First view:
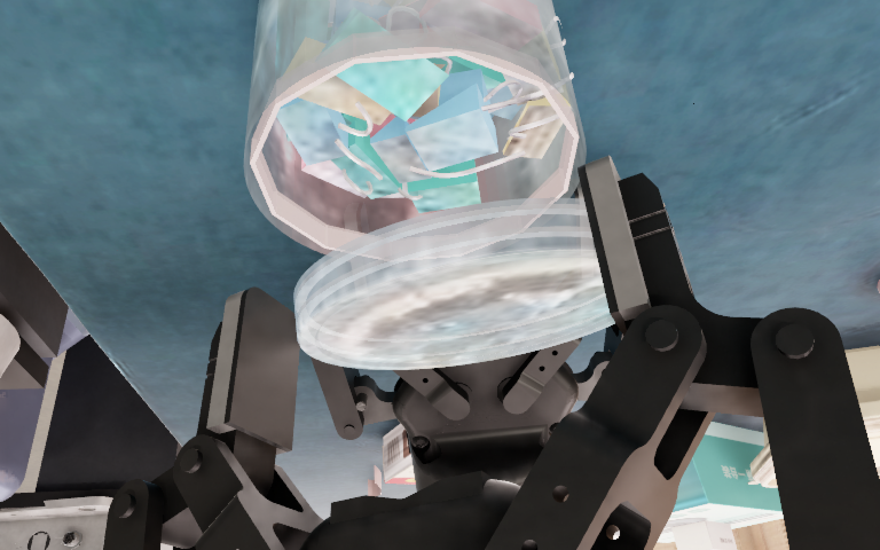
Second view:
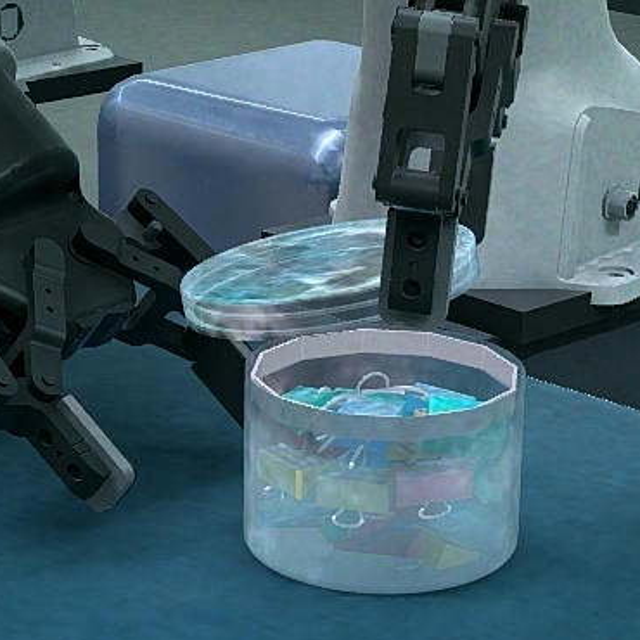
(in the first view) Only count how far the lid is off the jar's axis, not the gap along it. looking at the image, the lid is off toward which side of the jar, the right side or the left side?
the right side
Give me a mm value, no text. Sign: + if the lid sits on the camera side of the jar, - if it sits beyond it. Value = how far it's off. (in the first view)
-13
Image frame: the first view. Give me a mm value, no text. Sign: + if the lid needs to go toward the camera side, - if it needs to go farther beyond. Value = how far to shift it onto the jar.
13
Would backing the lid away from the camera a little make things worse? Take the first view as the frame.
Yes
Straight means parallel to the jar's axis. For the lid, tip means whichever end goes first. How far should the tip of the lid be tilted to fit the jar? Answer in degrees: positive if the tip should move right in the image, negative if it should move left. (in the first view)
+4°
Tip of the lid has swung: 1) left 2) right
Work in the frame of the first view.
1
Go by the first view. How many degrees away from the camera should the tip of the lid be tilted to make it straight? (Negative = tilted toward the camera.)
10°
